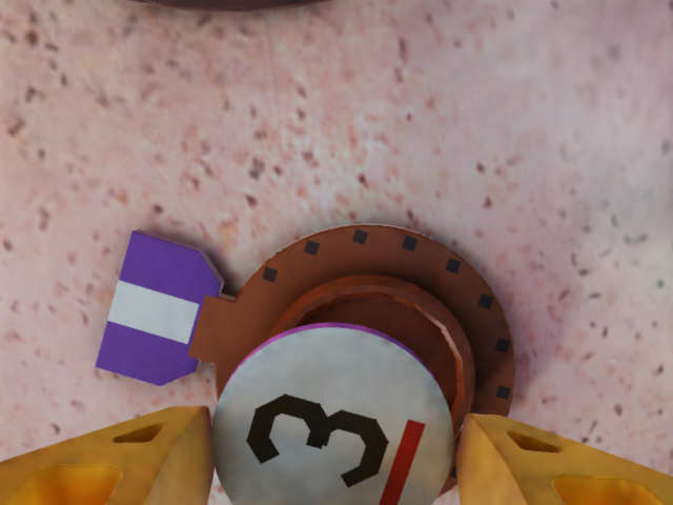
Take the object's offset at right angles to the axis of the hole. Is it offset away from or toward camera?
Toward
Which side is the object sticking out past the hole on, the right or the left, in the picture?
left
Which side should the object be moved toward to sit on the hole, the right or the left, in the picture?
right
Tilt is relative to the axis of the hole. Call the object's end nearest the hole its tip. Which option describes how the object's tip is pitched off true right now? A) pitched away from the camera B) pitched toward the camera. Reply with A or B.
B
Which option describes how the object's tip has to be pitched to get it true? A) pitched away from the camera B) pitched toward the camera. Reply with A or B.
A
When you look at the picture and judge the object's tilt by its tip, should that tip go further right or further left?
The tip should go further left.
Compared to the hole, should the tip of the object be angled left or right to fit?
Left.
